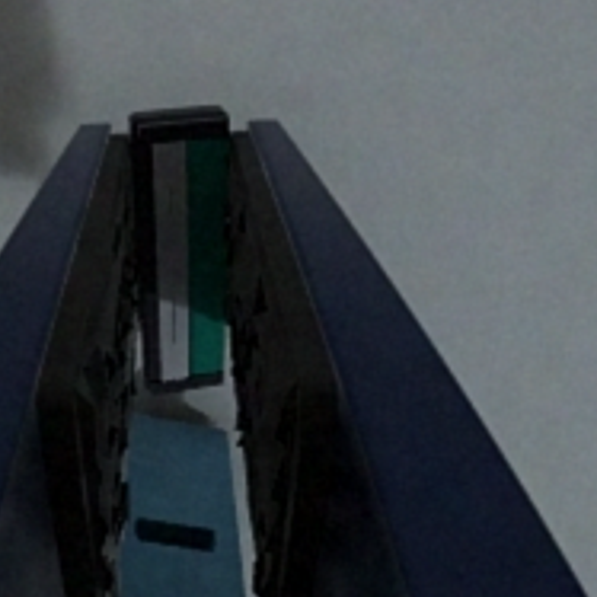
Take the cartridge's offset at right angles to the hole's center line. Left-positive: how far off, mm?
3.8 mm
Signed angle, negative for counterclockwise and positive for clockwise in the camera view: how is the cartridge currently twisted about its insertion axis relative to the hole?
-14°
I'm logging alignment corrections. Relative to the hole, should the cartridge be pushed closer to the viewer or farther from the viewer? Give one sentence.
It should be pushed closer to the viewer.
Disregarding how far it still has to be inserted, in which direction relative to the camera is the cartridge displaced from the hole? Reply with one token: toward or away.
away
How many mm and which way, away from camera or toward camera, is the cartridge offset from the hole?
1.4 mm away from the camera.
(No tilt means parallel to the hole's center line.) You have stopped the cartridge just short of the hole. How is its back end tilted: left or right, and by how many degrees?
Left, 10°
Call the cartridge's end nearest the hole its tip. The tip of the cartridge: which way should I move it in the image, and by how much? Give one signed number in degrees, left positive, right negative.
10°
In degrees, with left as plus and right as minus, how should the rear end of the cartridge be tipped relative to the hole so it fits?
-10°
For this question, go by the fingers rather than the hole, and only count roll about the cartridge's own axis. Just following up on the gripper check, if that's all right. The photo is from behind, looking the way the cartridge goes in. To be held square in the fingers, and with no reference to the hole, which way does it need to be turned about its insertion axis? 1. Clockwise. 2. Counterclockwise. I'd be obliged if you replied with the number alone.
1
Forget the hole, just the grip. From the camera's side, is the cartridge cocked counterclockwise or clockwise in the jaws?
counterclockwise
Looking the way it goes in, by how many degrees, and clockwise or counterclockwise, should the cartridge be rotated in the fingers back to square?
It should be rotated 12° clockwise back to square.
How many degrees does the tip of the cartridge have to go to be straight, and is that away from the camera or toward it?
18°, toward the camera
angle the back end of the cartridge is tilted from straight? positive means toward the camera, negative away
+18°
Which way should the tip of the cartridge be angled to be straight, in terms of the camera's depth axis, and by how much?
Toward the camera, 18°
